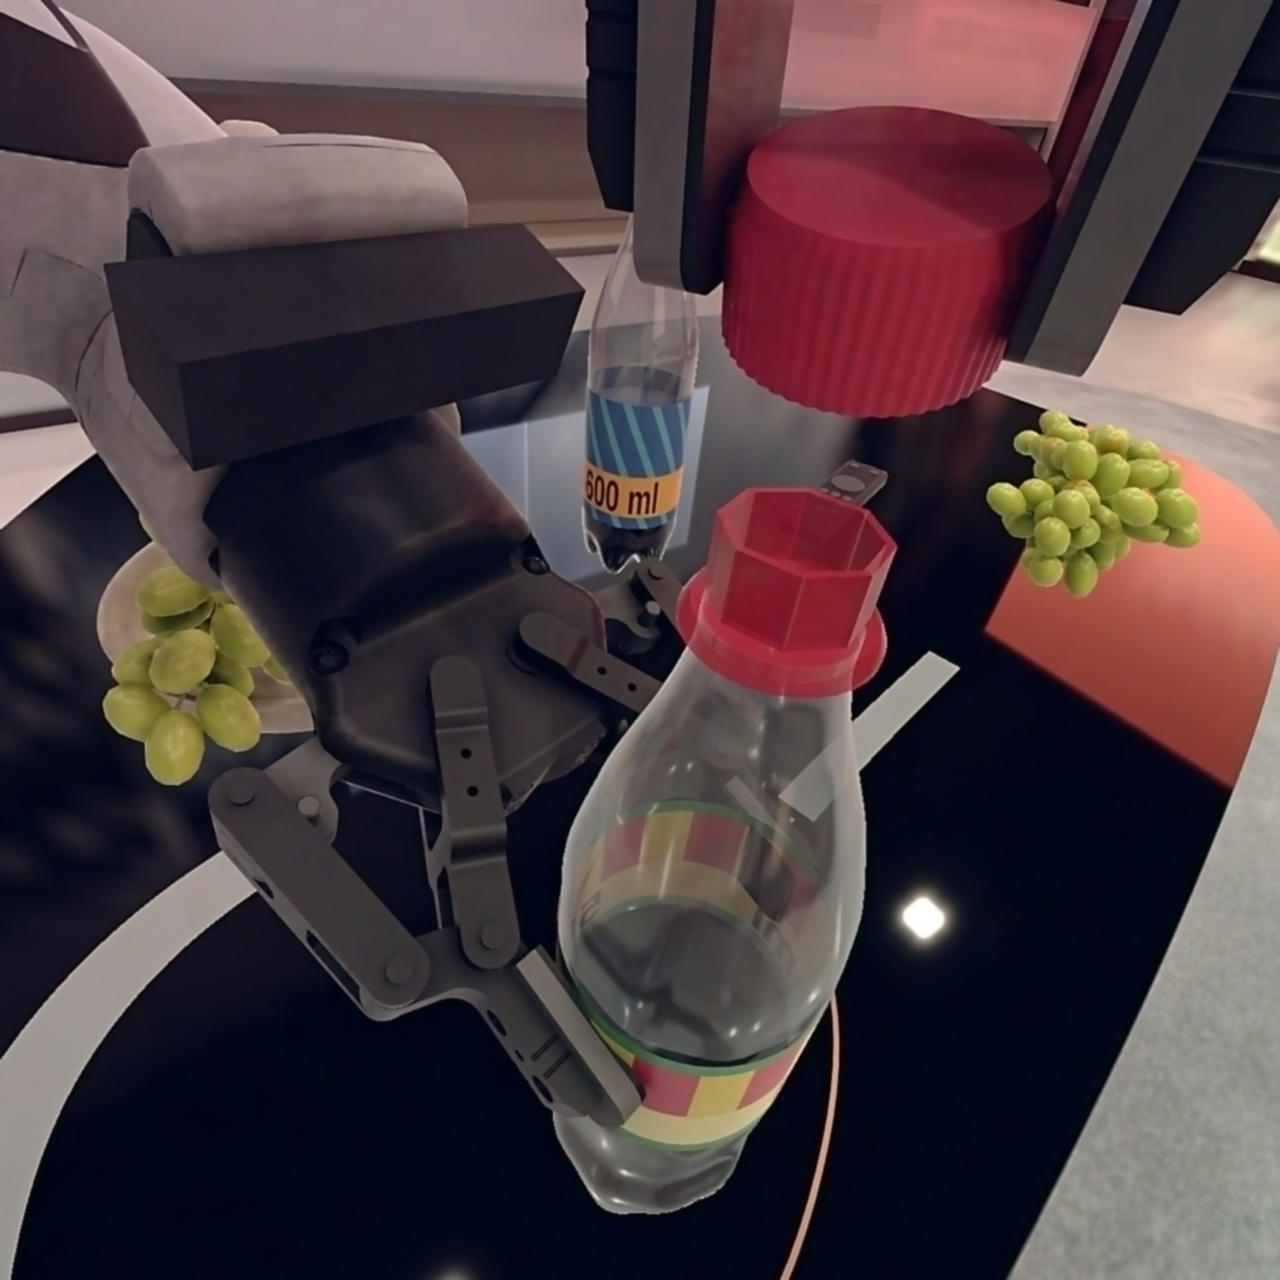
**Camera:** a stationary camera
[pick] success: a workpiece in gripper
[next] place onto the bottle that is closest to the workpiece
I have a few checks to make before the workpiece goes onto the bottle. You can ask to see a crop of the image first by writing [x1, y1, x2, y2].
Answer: [500, 60, 1240, 800]
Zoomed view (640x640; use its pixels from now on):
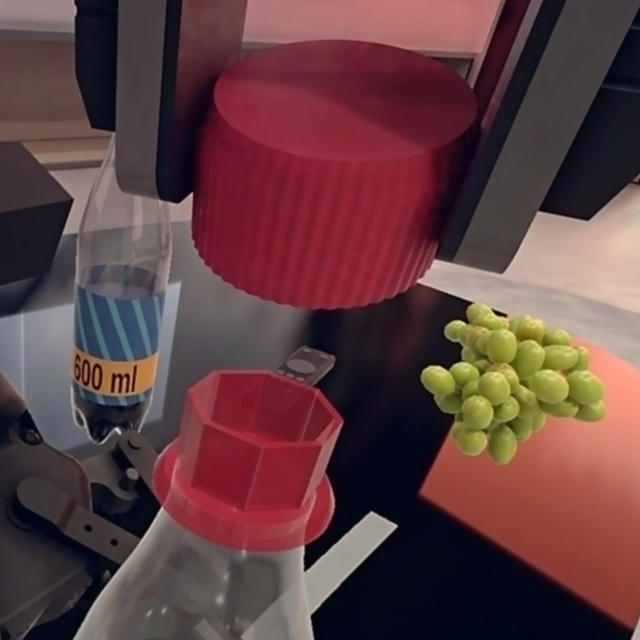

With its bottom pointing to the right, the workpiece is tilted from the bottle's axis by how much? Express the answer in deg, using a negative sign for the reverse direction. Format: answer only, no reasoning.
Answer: 2.1

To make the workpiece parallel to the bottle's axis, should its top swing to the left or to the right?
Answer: Right

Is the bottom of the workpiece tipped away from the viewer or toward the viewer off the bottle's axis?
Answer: Away

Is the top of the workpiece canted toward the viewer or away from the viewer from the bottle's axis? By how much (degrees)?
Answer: Toward, 17.7°

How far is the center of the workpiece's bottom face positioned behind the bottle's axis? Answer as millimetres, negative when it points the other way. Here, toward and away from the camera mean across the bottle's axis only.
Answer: -4.7

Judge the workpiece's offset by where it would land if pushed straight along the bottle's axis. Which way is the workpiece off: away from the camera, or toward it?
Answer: toward

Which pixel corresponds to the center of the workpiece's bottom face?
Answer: (311, 230)

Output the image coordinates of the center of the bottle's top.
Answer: (264, 404)

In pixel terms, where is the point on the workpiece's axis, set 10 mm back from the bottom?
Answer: (329, 150)

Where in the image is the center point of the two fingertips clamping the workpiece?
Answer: (328, 146)

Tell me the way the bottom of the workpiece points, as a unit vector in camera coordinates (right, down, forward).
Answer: [0.04, 0.56, 0.83]

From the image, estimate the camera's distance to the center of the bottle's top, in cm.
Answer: 10.7 cm

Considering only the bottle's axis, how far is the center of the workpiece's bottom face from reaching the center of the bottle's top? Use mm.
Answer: 28.2 mm

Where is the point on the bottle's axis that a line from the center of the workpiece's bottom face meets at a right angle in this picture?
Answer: (312, 220)

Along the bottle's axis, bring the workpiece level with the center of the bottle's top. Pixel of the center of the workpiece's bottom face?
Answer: (261, 419)

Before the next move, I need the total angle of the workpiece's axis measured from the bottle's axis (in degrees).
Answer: 17.8°
